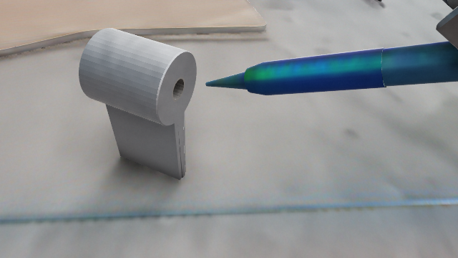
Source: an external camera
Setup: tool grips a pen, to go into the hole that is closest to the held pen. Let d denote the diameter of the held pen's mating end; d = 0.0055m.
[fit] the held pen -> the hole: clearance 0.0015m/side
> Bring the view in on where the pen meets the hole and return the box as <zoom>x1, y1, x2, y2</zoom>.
<zoom>140, 10, 280, 150</zoom>
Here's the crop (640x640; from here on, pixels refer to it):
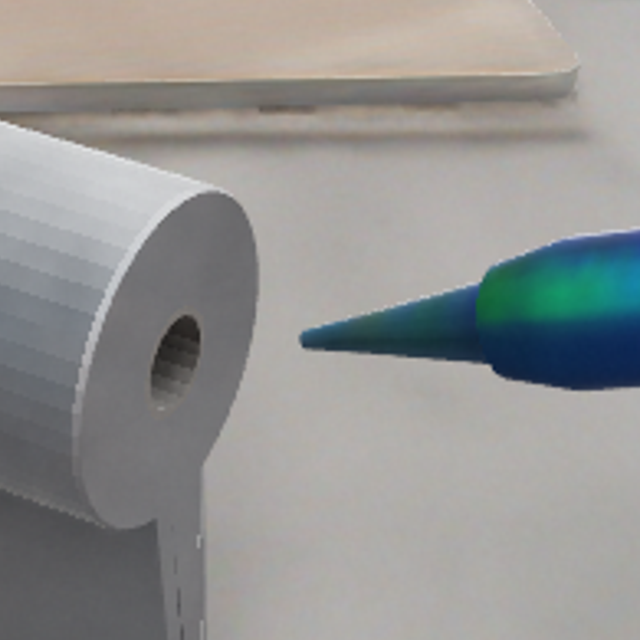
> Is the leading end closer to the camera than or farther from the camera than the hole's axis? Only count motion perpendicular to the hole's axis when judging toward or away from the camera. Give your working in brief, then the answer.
Leading end at (305, 339), hole at (175, 362)
Gap along the axis ≈ 12.2 mm
Pushed straight in, it lands at (174, 297)
Its miss has a component of 20.3 px closer to the camera
Scale that way ≈ 5.09 px/mm
Offset = 20.3 / 5.09 = 4.0 mm
=> Closer
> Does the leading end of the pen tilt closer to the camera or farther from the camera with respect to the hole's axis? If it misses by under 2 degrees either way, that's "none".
Farther
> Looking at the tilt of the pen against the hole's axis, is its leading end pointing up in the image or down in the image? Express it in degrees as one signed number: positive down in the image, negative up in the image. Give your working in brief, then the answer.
Leading end at (305, 339)
20 mm back along its center line: (522, 319)
If it were straight, that would be at (532, 413)
The difference has a component of 83.4 px up in the image
At about 13.07 px/mm, that's 83.4 / 13.07 = 6.4 mm
Its tail end leans asin(6.4 / 20) = 19° that way, so its leading end points down in the image
=> 19
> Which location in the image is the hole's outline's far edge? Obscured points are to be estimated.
(195, 368)
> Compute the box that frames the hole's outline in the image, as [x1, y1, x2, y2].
[149, 315, 200, 409]
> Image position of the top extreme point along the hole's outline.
(190, 315)
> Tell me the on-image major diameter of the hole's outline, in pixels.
98 px
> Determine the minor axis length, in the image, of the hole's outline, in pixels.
42 px
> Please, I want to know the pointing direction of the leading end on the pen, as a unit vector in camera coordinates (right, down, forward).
[-0.85, 0.02, 0.53]
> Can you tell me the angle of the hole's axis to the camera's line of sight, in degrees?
65 degrees
